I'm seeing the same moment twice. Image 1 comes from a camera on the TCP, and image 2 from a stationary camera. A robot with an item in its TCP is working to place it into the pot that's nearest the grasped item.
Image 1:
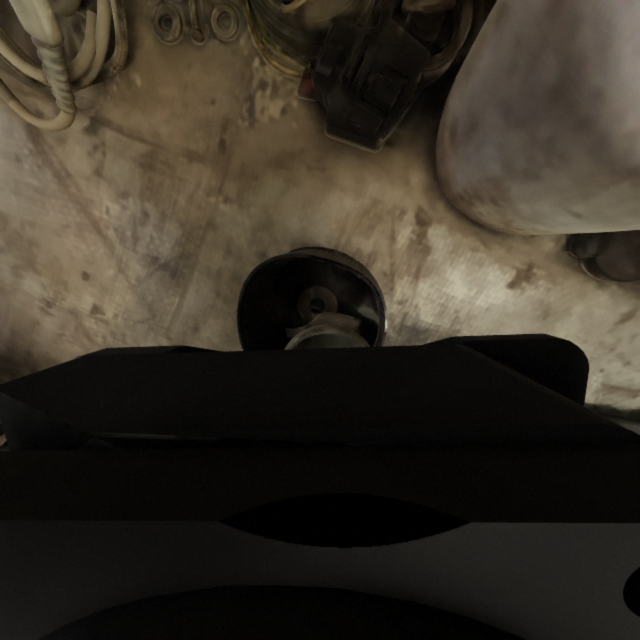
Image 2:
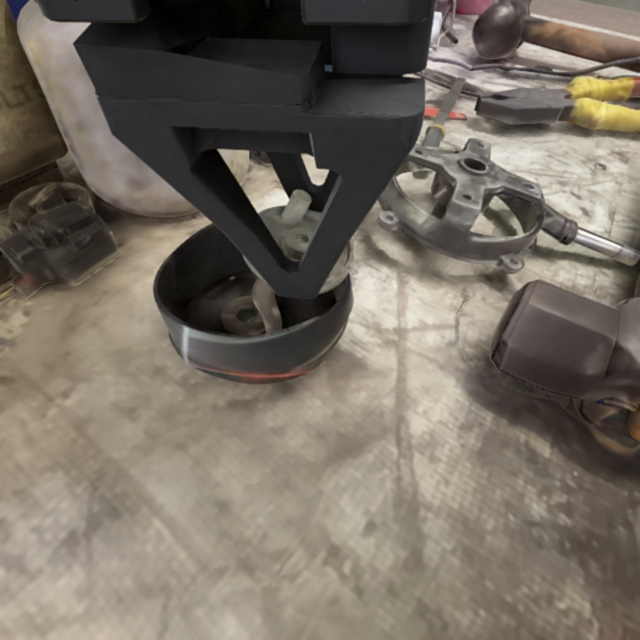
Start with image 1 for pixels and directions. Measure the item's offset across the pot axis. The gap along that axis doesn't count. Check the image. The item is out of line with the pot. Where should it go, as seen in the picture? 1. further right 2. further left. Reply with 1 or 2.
2

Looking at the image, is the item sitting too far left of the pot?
No

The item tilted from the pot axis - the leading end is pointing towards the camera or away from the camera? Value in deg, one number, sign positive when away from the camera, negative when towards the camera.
-10

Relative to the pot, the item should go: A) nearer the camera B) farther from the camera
A
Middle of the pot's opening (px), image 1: [307, 332]
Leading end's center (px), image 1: [327, 366]
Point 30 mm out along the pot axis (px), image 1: [299, 356]
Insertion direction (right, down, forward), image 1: [0.04, -0.24, 0.97]
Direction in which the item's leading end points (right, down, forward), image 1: [0.06, -0.39, 0.92]
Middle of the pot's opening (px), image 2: [254, 271]
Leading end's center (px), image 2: [298, 253]
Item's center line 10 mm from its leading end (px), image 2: [302, 233]
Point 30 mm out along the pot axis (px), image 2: [246, 205]
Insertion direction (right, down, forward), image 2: [-0.04, 0.65, 0.76]
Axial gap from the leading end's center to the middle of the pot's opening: 5 mm
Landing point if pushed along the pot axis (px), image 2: [298, 262]
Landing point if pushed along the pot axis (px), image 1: [327, 362]
